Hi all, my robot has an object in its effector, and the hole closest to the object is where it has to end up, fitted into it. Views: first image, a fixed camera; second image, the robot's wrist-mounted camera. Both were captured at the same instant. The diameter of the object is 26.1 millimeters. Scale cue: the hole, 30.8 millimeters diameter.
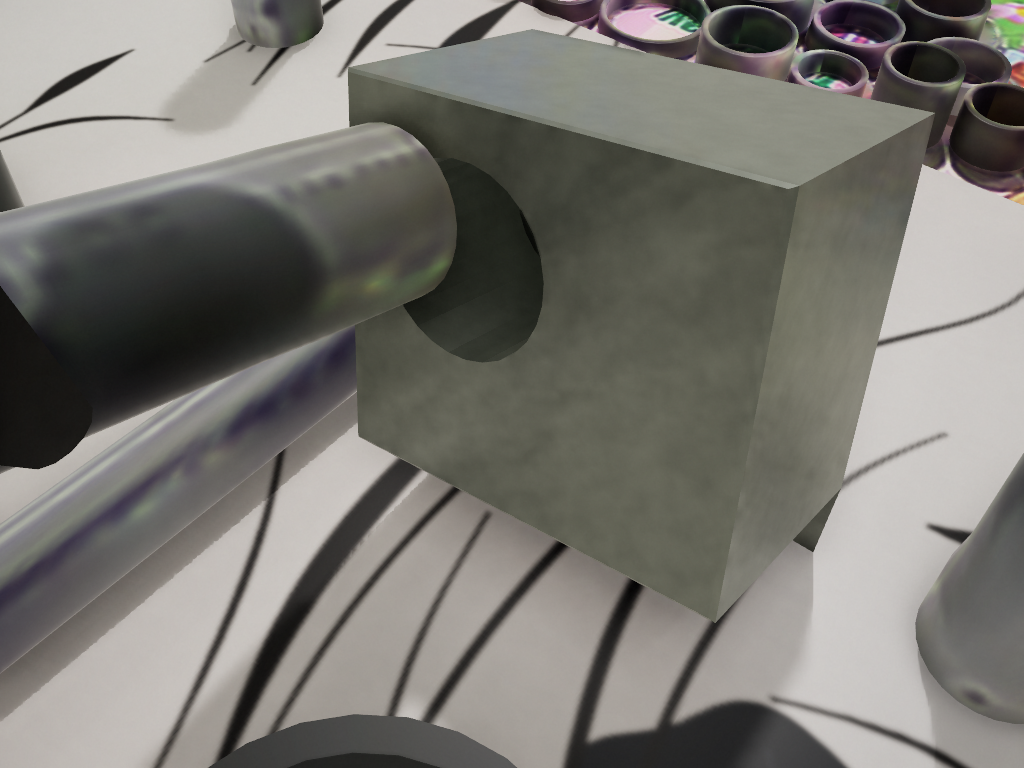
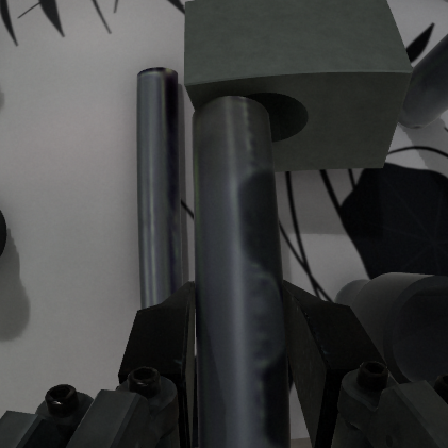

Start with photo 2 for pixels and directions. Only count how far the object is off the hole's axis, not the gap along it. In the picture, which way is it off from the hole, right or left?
left
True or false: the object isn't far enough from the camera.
True
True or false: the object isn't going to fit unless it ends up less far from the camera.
False
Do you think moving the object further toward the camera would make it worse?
Yes
